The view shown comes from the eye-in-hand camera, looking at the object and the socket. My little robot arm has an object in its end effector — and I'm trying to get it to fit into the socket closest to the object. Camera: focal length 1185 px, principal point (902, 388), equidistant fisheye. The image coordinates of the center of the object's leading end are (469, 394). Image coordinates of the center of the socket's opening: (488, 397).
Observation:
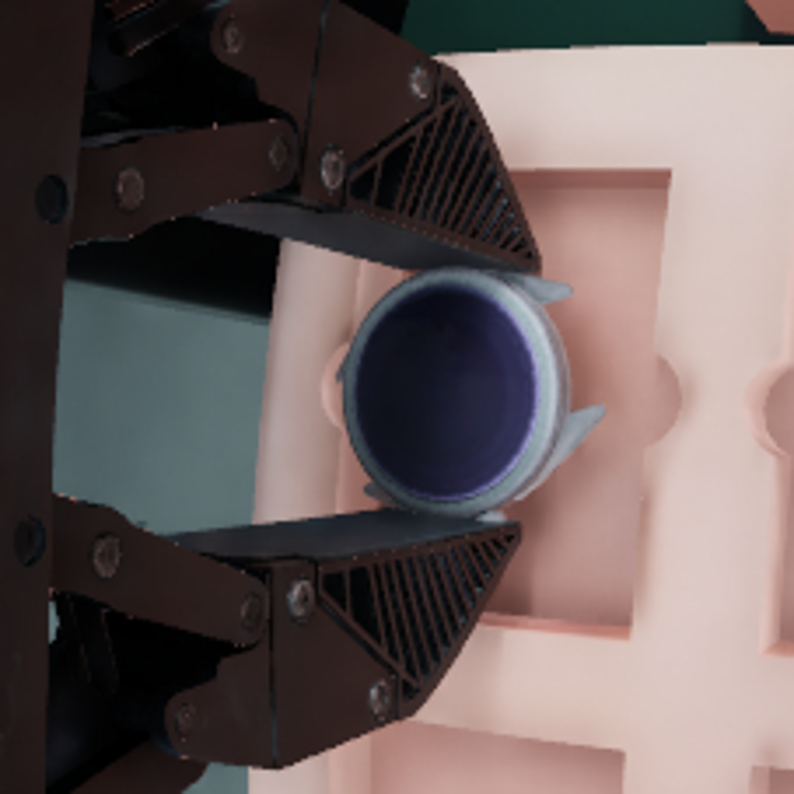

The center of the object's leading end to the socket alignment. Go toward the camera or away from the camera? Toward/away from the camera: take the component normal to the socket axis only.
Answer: Toward
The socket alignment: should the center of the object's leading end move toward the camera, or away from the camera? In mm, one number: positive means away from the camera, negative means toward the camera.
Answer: -3
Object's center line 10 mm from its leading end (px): (442, 391)
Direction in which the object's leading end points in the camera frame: [0.10, 0.04, 0.99]
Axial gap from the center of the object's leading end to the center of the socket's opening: 2 mm
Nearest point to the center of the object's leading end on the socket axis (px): (485, 396)
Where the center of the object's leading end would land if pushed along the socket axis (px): (473, 394)
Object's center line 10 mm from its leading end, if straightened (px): (442, 391)
